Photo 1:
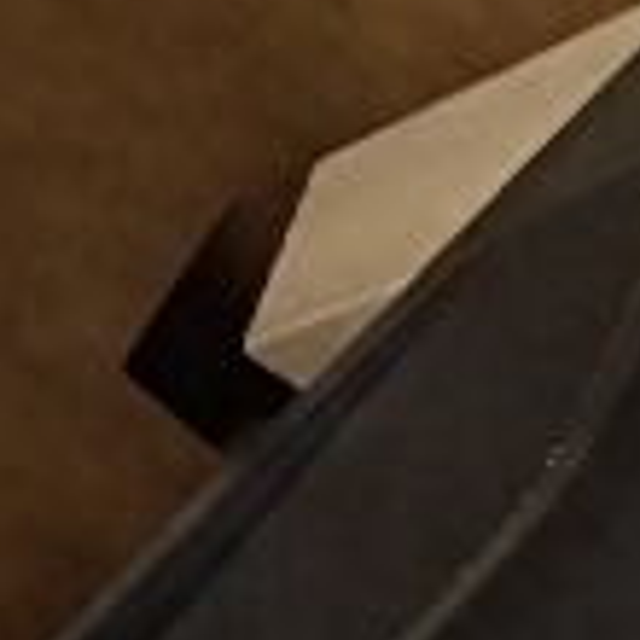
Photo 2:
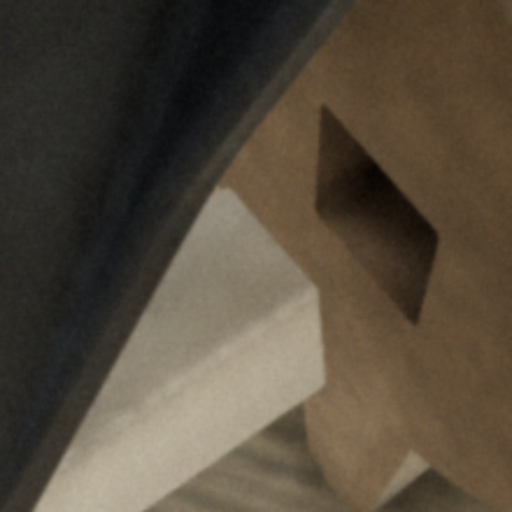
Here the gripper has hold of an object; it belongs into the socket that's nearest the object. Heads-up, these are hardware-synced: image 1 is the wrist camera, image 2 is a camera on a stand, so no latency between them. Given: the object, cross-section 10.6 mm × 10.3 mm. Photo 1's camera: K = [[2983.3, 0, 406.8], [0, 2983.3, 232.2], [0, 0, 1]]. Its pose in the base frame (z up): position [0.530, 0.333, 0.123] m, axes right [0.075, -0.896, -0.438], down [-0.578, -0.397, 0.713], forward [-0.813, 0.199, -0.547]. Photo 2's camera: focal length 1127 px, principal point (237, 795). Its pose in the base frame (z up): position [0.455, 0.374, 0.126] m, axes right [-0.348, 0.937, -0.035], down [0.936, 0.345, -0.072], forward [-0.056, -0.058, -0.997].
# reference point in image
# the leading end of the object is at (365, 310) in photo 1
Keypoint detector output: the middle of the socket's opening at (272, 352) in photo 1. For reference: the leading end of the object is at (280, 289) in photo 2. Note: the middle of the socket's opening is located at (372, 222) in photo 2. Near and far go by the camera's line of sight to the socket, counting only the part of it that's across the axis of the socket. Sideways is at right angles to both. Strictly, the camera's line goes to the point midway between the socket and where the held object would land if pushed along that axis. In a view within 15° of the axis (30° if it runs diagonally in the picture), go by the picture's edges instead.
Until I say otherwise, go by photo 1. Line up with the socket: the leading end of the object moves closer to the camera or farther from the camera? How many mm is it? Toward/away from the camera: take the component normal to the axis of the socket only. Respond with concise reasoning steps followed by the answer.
Photo 1: leading end at (365, 310), socket at (272, 352)
Photo 2: leading end at (280, 289), socket at (372, 222)
Let g be the gap along the axis, d the offset away from photo 1's camera, and s the offset downward in photo 1
s ≈ 0.3 mm
In photo 1 it looks 4.6 mm out along the axis: 0.55 g + 0.84 d = 4.6
In photo 2 it looks 7.2 mm out along the axis: 0.92 g + 0.38 d - 0.02 s = 7.2
Solving: g = 7.6 mm, d = 0.5 mm
=> closer, 0.5 mm

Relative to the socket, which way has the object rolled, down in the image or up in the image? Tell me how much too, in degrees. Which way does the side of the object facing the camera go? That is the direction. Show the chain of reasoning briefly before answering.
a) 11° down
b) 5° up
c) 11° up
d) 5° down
Across its leading end, its midline runs from (277, 252) to (452, 366)
Matched to the socket, that would run from (285, 236) to (444, 382)
So it's rolled about 11° down in the image
=> a

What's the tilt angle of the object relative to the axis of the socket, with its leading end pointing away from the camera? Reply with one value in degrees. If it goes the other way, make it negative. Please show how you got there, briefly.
If it were straight, the object would be seen about 35° from end-on
It's seen about 36° from end-on
Its tail end leans 36 - 35 = 1° farther from the camera, so its leading end points closer to the camera
=> -1

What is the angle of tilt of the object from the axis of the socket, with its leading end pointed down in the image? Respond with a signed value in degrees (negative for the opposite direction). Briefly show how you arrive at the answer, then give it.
Leading end at (365, 310)
10 mm back along its center line: (494, 259)
If it were straight, that would be at (485, 245)
The difference has a component of 16.1 px down in the image
At about 23.5 px/mm, that's 16.1 / 23.5 = 0.7 mm
Its tail end leans asin(0.7 / 10) = 4° that way, so its leading end points up in the image
=> -4

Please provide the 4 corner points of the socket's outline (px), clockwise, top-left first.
(239, 185), (416, 337), (305, 524), (117, 369)

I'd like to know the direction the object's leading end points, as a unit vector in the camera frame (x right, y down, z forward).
[-0.56, 0.24, 0.79]

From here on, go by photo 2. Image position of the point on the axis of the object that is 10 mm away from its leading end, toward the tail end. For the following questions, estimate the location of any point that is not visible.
(158, 372)

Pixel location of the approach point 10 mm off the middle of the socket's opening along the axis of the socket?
(257, 315)

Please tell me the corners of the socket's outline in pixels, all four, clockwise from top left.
(321, 99), (440, 235), (416, 328), (314, 211)

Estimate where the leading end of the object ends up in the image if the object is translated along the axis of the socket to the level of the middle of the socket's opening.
(366, 219)

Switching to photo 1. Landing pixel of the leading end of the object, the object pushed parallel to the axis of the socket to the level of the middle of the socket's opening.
(284, 354)

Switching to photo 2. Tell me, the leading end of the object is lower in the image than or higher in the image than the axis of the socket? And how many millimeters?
higher, 0.4 mm

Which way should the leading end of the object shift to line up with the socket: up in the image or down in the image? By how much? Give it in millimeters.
down, 0.4 mm
